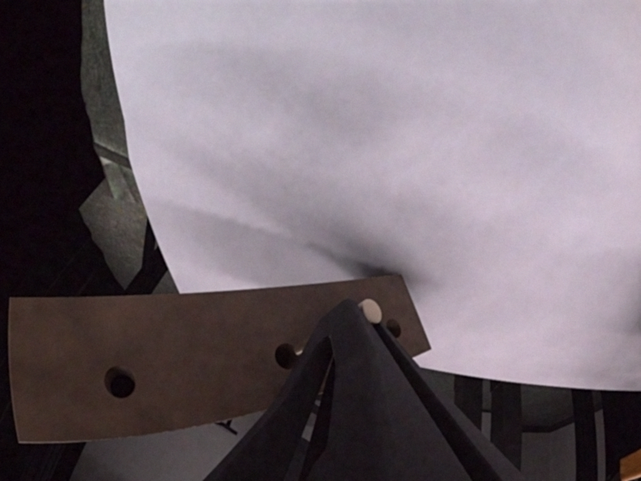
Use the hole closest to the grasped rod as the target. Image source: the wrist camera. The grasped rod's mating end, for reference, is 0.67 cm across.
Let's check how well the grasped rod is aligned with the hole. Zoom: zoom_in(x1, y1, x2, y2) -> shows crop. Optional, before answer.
zoom_in(250, 310, 350, 410)
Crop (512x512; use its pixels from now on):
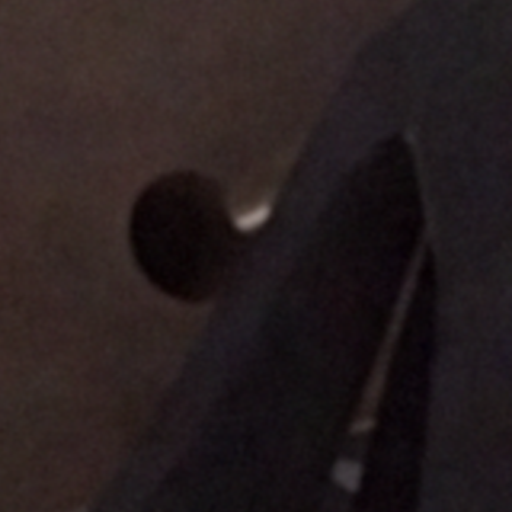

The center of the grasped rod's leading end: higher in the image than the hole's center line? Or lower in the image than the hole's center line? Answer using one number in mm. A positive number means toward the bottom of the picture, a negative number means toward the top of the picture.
0

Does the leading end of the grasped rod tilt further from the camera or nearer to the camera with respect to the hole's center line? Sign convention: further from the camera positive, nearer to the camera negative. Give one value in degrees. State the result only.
-6
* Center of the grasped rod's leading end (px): (252, 203)
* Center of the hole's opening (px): (191, 236)
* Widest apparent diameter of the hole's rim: 138 px
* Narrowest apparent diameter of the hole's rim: 120 px
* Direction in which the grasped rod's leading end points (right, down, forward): [-0.59, 0.53, 0.61]
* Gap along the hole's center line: 10 mm
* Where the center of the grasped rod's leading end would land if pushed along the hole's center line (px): (194, 231)
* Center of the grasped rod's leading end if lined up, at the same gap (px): (249, 208)
